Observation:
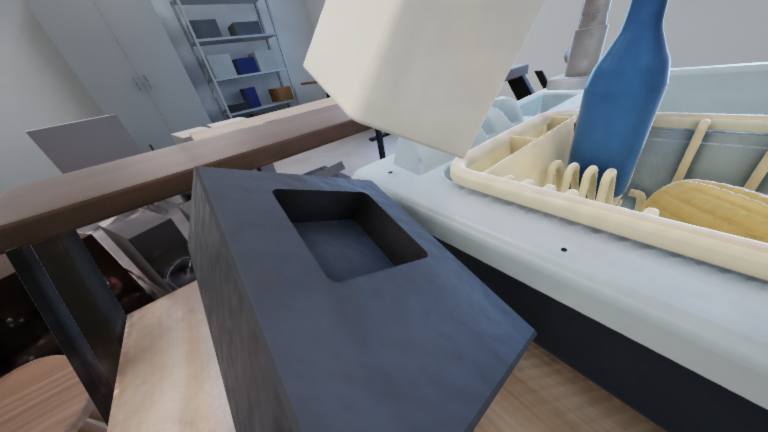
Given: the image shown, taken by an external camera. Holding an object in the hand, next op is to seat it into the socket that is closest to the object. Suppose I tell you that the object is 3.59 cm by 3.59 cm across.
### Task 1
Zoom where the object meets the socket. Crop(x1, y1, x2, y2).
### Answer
crop(160, 0, 580, 420)
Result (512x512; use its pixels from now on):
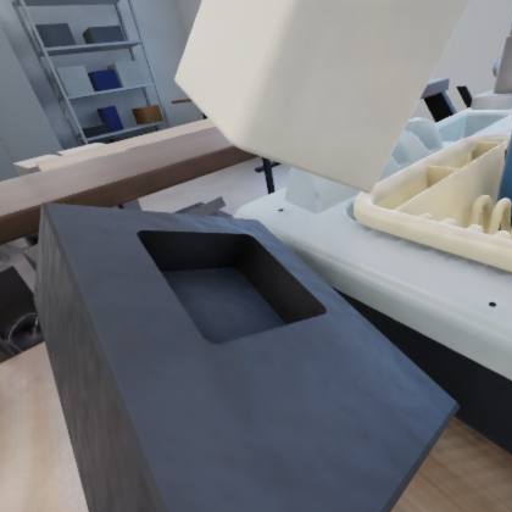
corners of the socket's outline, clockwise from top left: (133, 229), (250, 234), (330, 312), (209, 346)
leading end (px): (271, 140)
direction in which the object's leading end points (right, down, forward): [-0.42, 0.78, 0.46]
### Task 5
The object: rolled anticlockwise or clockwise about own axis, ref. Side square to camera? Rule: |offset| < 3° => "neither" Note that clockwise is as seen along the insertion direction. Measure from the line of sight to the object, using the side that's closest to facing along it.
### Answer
anticlockwise
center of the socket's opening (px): (236, 273)
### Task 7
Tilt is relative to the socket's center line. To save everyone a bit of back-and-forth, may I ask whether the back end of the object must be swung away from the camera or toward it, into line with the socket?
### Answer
Away
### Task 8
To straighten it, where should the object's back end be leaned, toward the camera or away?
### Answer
It should be leaned away from the camera.
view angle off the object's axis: 82.1°
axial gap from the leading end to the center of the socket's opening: 34.2 mm
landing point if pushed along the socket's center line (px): (220, 266)
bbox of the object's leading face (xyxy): [169, 85, 374, 196]
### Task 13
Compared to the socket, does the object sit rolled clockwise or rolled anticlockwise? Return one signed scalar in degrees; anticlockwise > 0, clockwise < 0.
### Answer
-9.1
